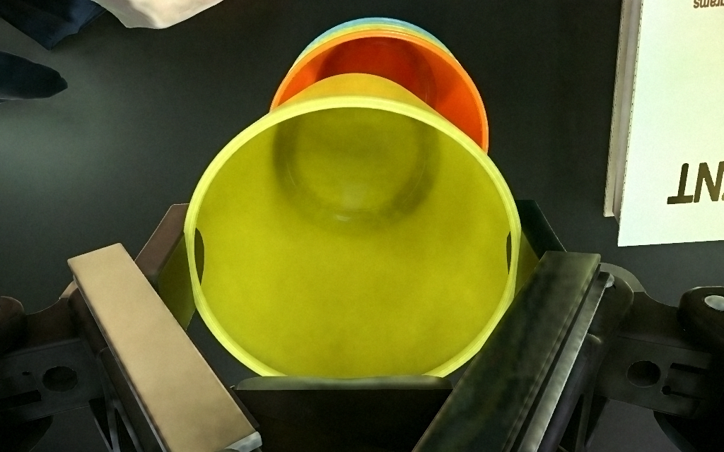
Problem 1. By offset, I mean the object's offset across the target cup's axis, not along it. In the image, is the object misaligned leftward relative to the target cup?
Yes

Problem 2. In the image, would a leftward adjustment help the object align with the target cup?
No

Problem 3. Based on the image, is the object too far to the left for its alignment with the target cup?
Yes

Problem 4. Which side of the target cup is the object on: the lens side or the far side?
the far side
